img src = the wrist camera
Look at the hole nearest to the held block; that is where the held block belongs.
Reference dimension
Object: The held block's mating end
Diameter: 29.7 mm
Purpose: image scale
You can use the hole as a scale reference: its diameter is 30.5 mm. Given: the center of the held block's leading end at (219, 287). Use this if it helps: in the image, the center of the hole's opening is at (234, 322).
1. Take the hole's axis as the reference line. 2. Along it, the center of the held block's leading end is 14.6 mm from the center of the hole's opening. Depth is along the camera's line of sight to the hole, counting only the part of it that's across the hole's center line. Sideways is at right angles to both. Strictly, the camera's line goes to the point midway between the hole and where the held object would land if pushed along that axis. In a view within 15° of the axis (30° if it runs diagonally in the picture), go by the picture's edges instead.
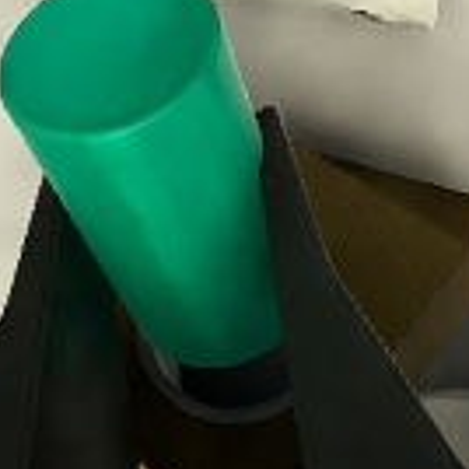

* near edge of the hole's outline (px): (274, 399)
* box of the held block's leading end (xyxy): [133, 212, 309, 369]
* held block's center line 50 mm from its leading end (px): (126, 95)
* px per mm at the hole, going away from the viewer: 5.3
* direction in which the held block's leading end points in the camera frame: [0.34, 0.62, 0.70]
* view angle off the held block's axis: 33.5 deg
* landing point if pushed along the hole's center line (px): (236, 320)

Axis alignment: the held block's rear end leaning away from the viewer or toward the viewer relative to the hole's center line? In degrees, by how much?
away, 7.0 deg
